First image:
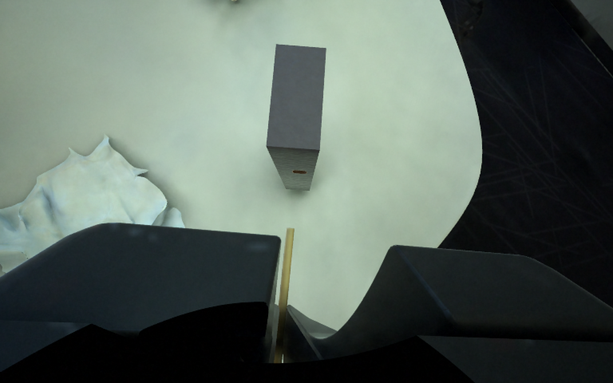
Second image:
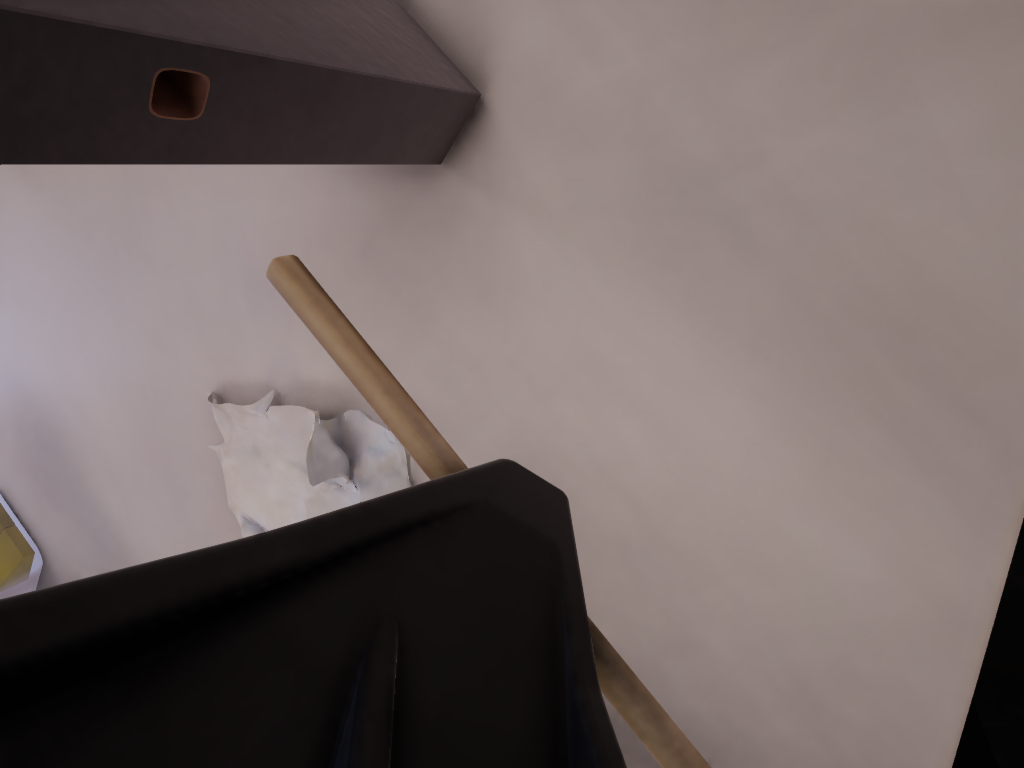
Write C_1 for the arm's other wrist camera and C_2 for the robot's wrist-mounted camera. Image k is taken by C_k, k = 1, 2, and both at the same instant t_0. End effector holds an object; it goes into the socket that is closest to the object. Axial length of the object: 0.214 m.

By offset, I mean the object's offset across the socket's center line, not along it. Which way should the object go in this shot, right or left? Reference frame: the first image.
It should go right.
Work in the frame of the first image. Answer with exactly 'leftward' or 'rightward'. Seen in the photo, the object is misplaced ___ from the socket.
leftward
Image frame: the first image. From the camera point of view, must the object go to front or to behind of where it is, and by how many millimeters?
To behind, 3.1 mm
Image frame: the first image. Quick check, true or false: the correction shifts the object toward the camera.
False
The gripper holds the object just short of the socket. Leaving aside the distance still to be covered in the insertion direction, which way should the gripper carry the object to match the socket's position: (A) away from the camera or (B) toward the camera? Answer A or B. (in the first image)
A
